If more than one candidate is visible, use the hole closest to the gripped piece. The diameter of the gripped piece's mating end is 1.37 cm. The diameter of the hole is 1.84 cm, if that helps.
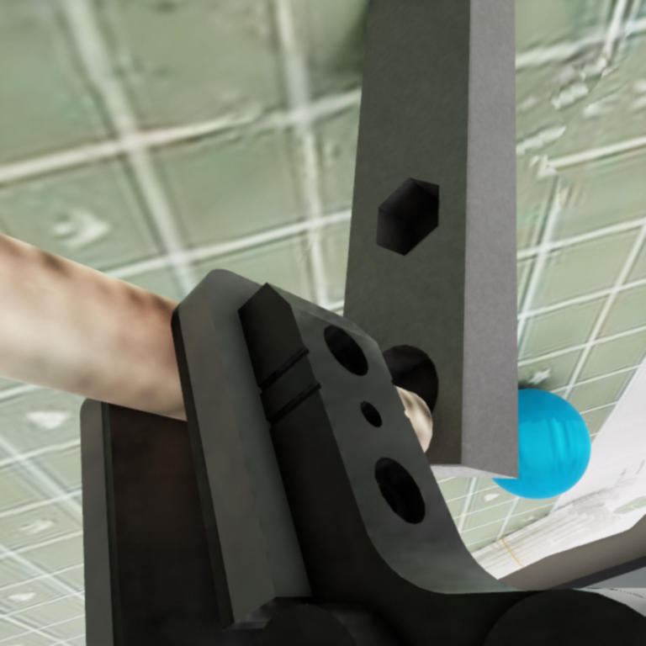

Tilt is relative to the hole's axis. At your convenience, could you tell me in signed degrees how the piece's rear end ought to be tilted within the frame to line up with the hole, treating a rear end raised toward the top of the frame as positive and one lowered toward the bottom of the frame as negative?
-1.7°

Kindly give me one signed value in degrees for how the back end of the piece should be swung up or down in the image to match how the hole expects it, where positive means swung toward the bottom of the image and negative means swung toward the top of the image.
+1.7°

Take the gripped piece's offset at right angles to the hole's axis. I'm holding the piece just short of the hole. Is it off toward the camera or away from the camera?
It's off toward the camera.

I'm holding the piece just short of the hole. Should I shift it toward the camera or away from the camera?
I should shift it away from the camera.

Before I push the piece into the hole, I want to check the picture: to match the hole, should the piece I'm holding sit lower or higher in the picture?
higher

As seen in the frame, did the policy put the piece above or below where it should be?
Below

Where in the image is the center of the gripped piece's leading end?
(401, 430)

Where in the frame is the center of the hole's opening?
(397, 391)

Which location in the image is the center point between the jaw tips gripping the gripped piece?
(216, 397)

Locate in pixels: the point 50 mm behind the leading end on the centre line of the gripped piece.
(155, 353)

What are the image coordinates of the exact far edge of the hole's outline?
(363, 382)

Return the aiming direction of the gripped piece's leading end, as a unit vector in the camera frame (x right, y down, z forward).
[0.68, 0.30, 0.67]

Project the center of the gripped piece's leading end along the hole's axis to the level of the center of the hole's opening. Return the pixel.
(421, 435)
